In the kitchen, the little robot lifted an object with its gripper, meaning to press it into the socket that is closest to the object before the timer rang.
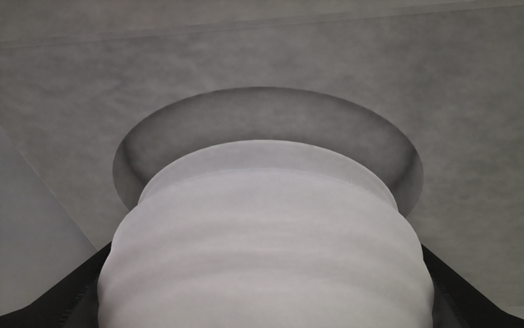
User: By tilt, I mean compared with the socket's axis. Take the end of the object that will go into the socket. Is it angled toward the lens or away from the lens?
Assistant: Away from the lens

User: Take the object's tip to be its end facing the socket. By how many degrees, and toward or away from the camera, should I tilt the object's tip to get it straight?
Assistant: 5 degrees, toward the camera.

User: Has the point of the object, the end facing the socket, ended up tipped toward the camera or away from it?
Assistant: Away from it

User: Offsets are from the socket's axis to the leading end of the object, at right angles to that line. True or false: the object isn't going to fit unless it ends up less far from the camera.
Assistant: True

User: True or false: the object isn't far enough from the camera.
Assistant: False

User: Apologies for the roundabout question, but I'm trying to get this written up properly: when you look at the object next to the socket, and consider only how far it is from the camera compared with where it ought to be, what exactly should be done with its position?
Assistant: Move it closer to the camera
